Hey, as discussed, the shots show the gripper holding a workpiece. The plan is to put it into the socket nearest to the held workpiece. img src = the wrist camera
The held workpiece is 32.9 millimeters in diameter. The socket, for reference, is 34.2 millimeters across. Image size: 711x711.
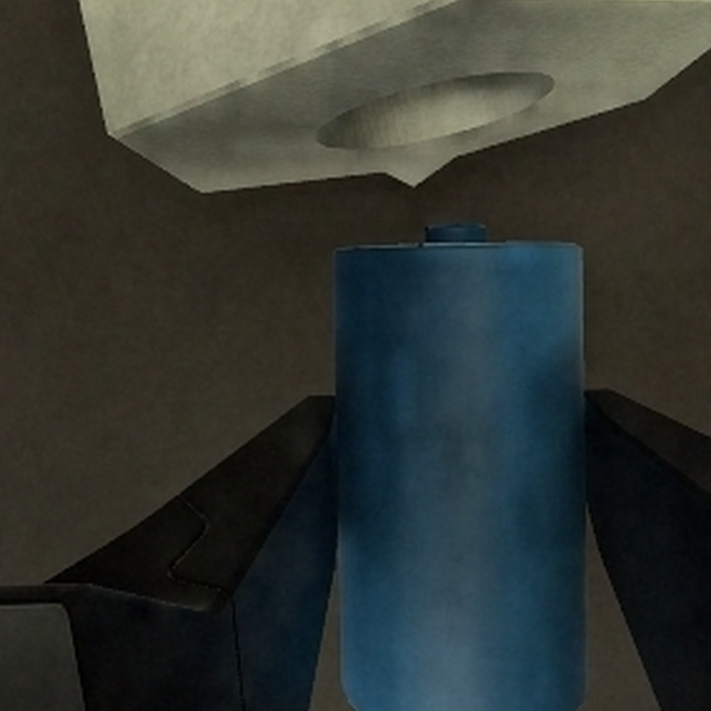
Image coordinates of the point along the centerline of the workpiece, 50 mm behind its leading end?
(462, 596)

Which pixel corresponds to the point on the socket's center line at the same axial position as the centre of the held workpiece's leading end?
(459, 227)

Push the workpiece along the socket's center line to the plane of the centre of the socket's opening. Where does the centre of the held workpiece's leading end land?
(429, 106)

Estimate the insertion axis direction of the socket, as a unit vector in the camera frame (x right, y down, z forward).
[-0.21, -0.98, 0.02]

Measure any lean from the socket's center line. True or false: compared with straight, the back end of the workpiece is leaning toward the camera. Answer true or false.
false

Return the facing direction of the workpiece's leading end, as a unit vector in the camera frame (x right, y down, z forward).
[-0.02, -1.00, -0.02]

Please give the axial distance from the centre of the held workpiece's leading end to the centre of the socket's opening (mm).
16.3 mm

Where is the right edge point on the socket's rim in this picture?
(555, 86)

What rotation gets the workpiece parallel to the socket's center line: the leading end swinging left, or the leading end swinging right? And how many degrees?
Left, 11.2 degrees

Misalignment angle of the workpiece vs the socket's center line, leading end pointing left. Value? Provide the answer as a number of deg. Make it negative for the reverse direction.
-11.2

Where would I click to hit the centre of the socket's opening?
(434, 114)

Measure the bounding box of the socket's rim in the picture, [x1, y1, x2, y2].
[315, 71, 555, 149]

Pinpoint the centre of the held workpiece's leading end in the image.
(455, 225)

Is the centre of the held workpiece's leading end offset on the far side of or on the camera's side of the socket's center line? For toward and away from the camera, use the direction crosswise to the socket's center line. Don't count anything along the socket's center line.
Camera's side

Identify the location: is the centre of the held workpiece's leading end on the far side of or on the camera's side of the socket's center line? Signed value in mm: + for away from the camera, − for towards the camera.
-5.9

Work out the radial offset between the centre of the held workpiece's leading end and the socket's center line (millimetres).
5.9 mm

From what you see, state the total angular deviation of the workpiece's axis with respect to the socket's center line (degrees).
11.3 degrees
